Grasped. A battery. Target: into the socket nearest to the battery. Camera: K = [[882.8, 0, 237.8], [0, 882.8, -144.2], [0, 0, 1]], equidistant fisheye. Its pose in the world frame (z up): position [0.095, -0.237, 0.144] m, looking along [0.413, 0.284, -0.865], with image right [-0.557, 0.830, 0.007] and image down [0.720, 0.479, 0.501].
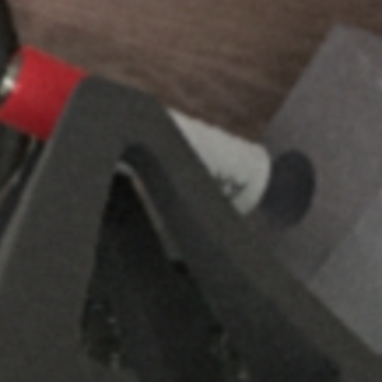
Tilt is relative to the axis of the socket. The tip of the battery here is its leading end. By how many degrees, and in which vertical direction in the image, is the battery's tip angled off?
8° down
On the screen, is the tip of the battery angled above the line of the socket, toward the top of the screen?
No
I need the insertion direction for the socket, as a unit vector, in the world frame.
[0.00, 0.98, -0.21]
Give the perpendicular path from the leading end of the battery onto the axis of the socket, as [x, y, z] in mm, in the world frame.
[0.2, 0.0, -0.2]
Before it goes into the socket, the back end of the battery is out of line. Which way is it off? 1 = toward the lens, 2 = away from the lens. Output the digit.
2
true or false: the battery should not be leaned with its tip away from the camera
false
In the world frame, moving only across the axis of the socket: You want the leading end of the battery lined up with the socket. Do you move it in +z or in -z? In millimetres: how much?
0.2 mm -z
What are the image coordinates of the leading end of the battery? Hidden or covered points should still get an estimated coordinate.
(250, 182)
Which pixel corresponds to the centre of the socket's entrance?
(287, 189)
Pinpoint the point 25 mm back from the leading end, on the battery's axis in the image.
(131, 134)
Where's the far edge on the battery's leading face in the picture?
(233, 179)
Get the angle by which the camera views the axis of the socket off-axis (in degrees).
53
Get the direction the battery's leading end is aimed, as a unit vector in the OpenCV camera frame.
[0.83, 0.47, 0.30]
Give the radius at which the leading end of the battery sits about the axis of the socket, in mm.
0.3
